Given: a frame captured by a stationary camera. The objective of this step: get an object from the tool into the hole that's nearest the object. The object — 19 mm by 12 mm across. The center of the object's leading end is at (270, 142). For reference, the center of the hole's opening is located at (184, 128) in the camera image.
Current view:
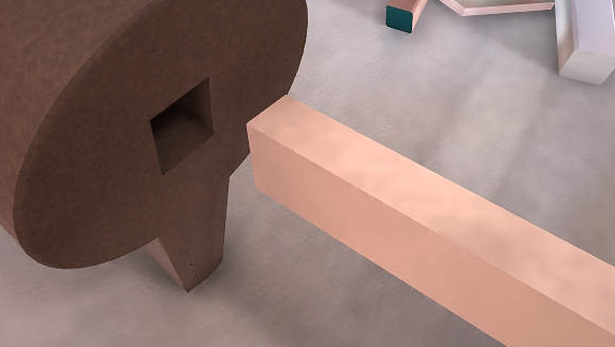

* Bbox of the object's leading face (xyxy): [246, 94, 291, 188]
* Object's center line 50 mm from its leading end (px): (468, 257)
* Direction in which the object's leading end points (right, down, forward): [-0.77, -0.44, 0.46]
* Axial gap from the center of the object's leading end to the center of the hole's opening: 15.2 mm
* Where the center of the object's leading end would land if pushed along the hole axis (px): (221, 101)
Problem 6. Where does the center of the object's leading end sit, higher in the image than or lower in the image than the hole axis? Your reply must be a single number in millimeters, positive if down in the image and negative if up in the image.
-9.9
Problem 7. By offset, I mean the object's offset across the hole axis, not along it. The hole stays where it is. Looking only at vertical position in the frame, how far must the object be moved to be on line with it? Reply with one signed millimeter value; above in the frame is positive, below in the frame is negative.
-9.9 mm
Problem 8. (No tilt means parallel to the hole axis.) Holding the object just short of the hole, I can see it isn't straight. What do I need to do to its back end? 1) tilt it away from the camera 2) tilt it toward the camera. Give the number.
1
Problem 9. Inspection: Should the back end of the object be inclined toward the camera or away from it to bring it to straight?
The back end should be inclined 13° away from the camera.
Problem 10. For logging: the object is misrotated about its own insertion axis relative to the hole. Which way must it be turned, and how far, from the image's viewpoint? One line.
counterclockwise 7 degrees
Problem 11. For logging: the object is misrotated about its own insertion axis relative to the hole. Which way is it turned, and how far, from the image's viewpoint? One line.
clockwise 7 degrees
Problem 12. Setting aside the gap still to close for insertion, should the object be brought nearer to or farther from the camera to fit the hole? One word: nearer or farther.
nearer
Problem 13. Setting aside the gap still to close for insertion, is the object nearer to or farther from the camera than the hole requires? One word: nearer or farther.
farther
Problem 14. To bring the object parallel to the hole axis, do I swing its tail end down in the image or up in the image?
Down
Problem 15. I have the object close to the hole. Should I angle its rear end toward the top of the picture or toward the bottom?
Bottom
